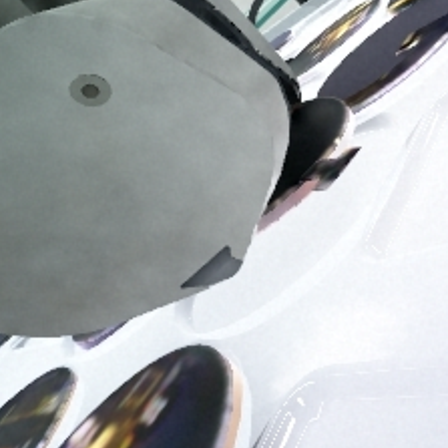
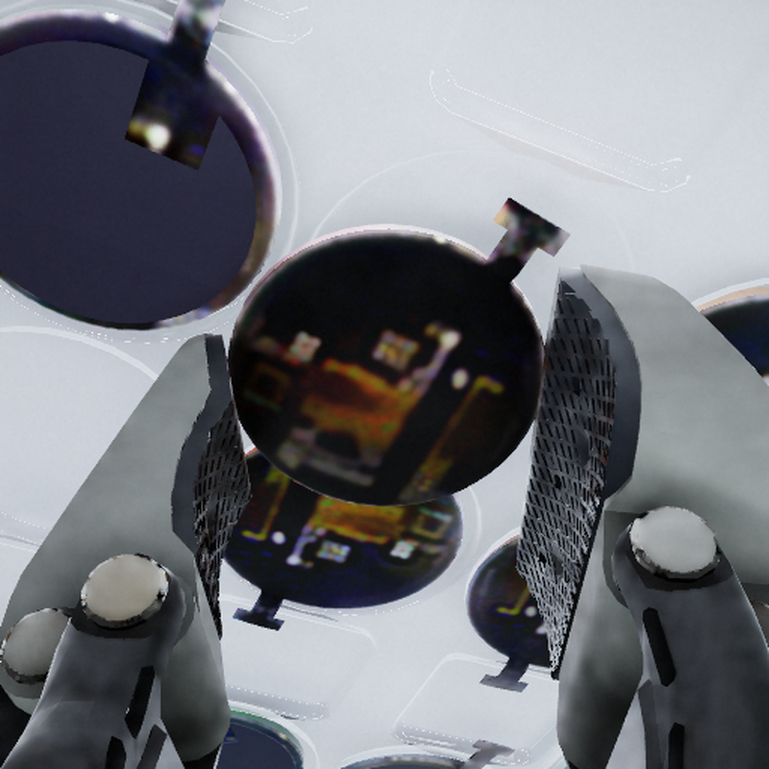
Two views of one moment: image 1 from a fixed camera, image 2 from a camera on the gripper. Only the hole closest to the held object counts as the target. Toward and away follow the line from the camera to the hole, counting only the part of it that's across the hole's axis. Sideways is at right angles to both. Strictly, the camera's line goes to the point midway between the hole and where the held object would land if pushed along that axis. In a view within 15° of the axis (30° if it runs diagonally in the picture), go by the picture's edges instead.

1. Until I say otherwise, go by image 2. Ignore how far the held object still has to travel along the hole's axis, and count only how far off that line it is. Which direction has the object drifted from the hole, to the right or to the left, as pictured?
It has drifted to the left.

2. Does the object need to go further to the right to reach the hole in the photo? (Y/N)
Y

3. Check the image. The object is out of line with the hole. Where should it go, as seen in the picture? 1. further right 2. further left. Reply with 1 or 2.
1

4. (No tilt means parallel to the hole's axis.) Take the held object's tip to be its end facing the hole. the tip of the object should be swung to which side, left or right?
right

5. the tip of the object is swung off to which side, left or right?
left

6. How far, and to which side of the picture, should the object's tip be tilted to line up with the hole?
1.5° to the right

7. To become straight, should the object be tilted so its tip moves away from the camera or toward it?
It should be tilted so its tip moves toward the camera.

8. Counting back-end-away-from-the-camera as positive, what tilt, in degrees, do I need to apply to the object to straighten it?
8.4 degrees

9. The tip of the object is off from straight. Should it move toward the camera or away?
toward

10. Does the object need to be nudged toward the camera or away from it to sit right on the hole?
Toward it

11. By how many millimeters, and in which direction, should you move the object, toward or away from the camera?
7.9 mm toward the camera

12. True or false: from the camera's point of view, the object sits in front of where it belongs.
False
